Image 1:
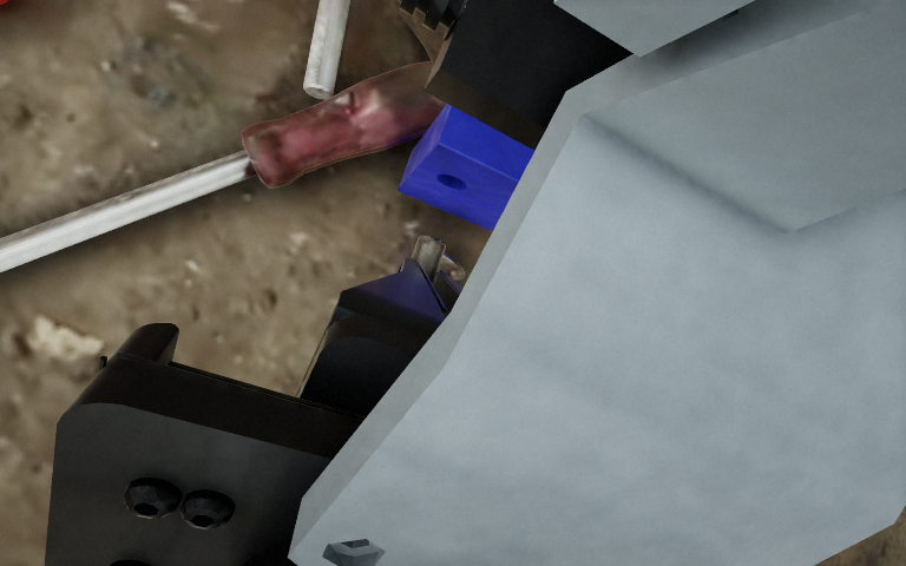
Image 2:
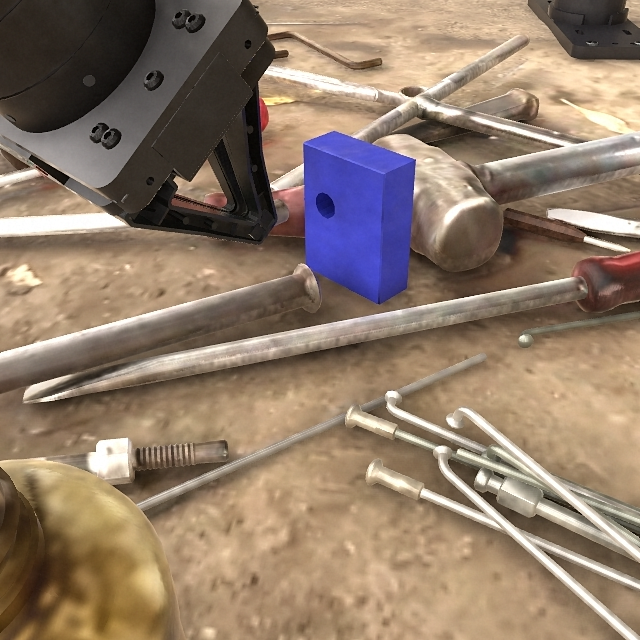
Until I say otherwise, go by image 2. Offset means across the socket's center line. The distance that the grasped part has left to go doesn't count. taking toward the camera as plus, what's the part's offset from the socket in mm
+3 mm

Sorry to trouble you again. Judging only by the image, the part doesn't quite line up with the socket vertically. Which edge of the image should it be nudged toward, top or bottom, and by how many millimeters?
Bottom, 6 mm

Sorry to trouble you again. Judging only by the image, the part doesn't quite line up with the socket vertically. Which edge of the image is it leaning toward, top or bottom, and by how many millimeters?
Top, 6 mm

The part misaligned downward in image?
No
